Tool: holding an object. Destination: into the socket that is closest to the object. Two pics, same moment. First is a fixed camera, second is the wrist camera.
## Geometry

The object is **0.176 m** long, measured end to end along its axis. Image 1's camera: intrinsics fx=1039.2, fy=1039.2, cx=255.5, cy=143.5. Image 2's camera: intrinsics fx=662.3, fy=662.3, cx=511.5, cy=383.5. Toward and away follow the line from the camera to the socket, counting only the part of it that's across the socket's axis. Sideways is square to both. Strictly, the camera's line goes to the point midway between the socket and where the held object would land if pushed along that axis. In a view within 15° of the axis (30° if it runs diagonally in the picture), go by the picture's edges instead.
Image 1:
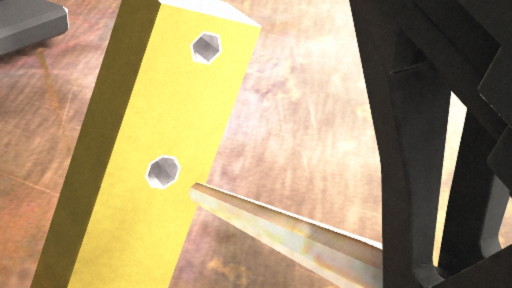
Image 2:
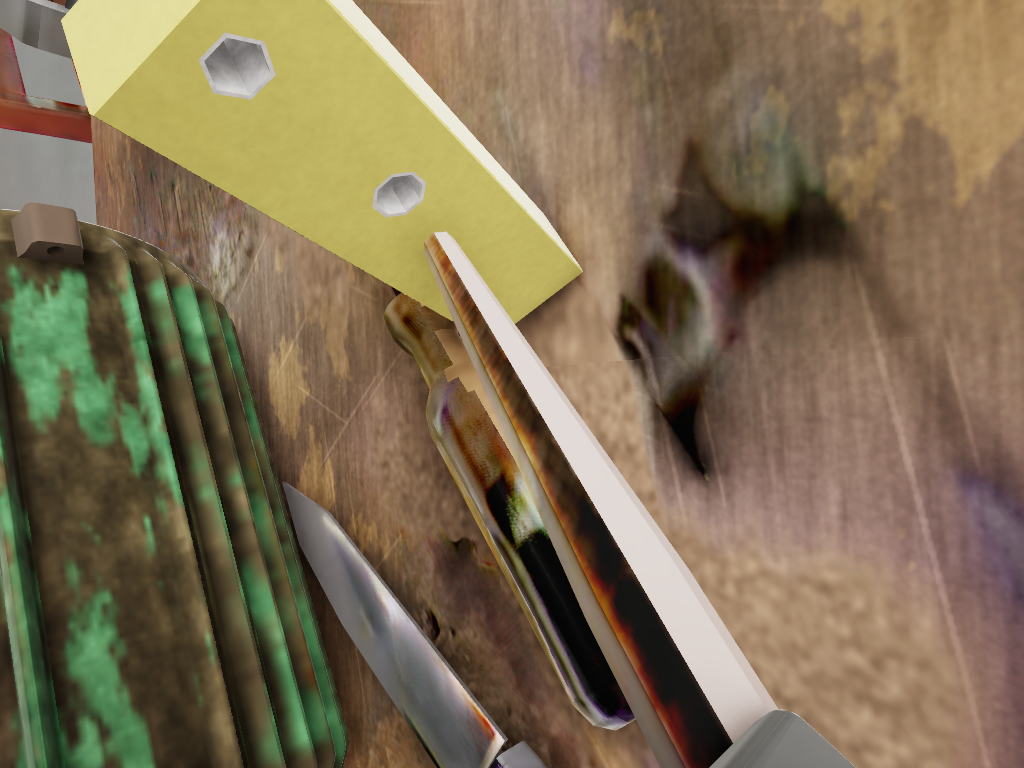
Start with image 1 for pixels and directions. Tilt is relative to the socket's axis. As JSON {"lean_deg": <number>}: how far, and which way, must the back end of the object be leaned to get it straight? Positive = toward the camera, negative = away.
{"lean_deg": -4}
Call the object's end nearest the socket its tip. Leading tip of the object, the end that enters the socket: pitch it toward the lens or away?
Toward the lens
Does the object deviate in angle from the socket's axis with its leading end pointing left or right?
left
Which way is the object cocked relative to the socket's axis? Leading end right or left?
left
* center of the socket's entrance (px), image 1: x=163, y=172
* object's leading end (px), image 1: x=197, y=192
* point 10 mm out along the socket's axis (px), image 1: x=177, y=187
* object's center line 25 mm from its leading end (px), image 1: x=248, y=215
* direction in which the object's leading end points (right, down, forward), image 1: [-0.58, -0.20, 0.79]
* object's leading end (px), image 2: x=438, y=245
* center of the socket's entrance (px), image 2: x=399, y=195
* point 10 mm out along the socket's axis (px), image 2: x=420, y=231
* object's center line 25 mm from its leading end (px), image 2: x=490, y=336
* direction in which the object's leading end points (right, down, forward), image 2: [-0.39, -0.69, 0.61]
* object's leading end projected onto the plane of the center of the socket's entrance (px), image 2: x=401, y=181
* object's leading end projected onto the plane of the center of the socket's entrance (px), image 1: x=172, y=165
